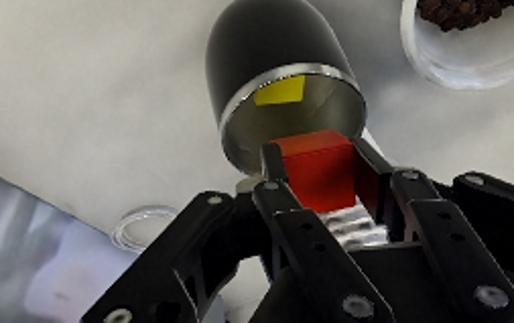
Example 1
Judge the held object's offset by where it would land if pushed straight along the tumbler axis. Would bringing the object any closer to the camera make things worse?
No

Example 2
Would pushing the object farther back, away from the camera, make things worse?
Yes

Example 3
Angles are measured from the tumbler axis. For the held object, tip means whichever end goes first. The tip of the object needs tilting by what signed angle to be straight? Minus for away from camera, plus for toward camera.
+28°

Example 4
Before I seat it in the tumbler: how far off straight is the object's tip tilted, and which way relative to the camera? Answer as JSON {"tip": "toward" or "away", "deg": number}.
{"tip": "away", "deg": 28}

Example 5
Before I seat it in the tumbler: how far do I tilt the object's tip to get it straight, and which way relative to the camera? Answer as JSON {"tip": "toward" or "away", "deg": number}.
{"tip": "toward", "deg": 28}
